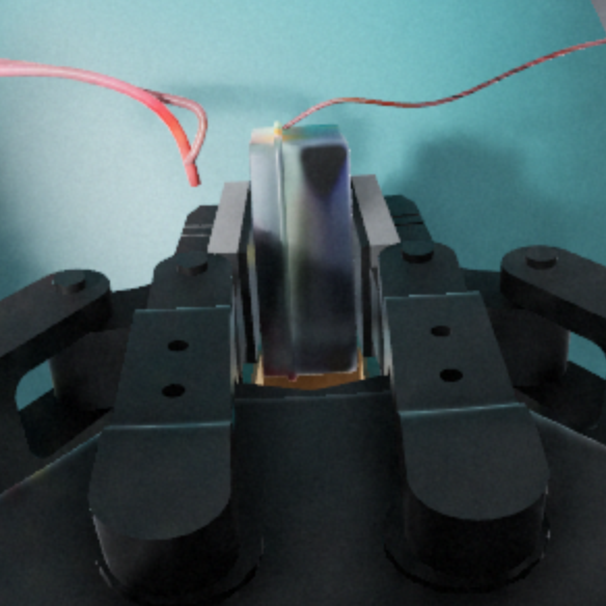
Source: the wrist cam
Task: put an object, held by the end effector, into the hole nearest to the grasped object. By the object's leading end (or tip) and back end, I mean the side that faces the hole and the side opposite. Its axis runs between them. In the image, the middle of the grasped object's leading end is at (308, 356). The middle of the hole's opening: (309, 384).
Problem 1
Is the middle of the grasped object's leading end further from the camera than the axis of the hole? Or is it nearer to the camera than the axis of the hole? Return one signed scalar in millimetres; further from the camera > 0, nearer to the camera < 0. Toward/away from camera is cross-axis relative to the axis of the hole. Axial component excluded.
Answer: 5
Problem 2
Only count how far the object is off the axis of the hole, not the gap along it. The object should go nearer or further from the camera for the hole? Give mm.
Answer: Nearer, 5 mm.
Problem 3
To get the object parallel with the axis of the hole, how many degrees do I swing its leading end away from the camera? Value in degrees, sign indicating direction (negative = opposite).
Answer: 2
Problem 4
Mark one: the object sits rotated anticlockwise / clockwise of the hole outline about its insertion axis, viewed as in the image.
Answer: anticlockwise
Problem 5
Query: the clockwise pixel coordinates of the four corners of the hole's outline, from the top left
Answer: (261, 351), (360, 348), (368, 423), (248, 426)
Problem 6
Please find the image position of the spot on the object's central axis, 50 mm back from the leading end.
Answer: (294, 116)
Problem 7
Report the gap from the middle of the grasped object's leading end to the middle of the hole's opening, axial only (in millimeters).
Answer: 4 mm
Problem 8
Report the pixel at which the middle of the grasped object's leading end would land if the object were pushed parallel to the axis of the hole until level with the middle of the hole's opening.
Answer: (308, 371)
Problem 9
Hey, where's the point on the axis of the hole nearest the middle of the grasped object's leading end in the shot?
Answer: (308, 369)
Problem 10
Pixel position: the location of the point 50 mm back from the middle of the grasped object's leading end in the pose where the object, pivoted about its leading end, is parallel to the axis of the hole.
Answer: (295, 117)
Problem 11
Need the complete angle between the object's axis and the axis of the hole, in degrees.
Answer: 2 deg
